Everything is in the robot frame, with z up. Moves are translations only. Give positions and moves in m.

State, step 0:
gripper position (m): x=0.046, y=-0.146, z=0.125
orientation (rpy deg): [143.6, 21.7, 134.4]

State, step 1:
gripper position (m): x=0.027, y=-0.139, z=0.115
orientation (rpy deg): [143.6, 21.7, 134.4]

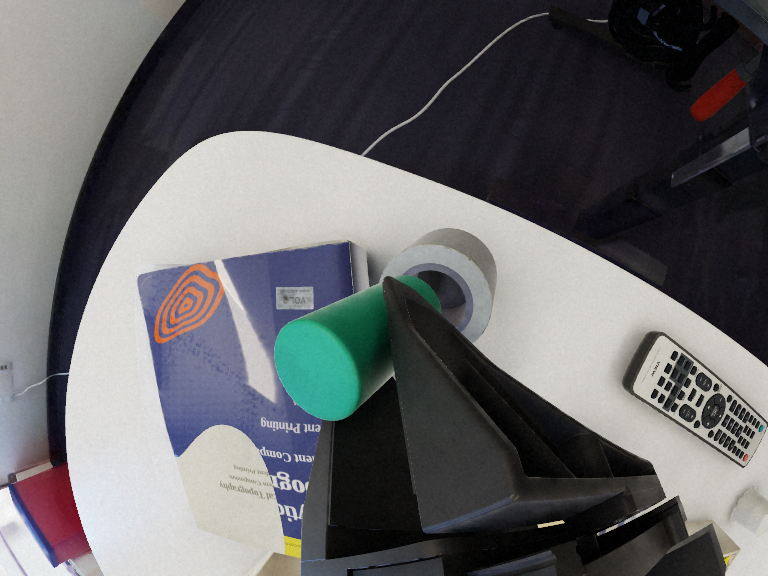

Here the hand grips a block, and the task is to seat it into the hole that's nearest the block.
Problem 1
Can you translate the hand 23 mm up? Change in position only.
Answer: x=0.000, y=0.000, z=0.023

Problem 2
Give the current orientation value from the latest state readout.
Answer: [143.6, 21.7, 134.4]
